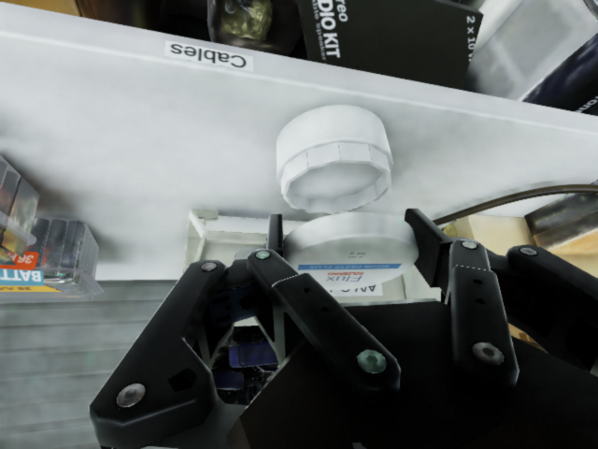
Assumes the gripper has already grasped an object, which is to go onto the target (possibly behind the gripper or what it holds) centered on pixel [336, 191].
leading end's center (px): (345, 244)
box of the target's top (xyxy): [282, 160, 392, 213]
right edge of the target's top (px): (392, 182)
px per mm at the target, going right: 1.9
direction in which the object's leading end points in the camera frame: [-0.06, -0.86, 0.50]
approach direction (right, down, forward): [-0.08, -0.92, 0.39]
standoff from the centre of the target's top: 29.5 mm
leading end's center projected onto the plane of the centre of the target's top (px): (338, 191)

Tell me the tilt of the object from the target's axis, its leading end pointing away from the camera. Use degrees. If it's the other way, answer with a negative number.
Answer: 7.4

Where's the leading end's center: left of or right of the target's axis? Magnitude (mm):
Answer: right, 0.7 mm
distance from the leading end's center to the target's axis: 1.0 mm
